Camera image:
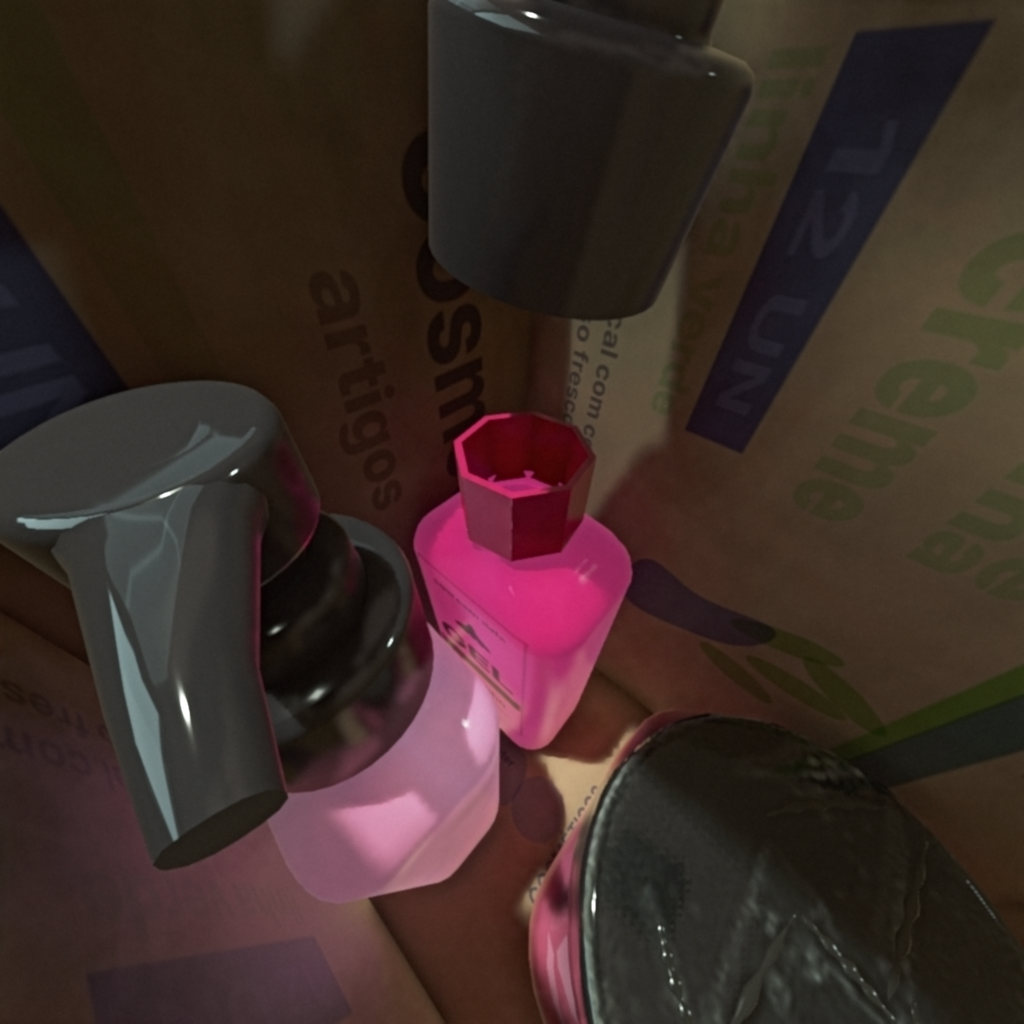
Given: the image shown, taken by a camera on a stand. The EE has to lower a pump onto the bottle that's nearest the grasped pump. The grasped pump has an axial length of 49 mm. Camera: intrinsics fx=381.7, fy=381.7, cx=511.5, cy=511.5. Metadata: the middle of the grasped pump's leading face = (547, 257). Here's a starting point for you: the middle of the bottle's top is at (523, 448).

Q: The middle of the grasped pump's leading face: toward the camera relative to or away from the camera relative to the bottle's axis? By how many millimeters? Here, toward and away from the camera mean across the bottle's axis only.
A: 3.5 mm away
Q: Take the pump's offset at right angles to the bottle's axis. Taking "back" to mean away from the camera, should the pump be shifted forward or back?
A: forward
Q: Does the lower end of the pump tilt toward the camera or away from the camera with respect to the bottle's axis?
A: away
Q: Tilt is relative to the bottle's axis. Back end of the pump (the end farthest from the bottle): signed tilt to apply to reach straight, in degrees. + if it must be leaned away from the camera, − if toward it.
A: 7°
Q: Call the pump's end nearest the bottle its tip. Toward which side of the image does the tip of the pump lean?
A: Left
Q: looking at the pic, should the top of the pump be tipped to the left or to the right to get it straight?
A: left
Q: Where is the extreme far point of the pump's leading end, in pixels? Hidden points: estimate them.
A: (550, 218)
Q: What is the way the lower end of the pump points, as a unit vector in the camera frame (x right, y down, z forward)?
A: [-0.17, 0.58, 0.80]
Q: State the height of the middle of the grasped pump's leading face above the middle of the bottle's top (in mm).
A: 33.1
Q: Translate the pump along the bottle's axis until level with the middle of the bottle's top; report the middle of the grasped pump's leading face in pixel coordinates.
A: (535, 439)
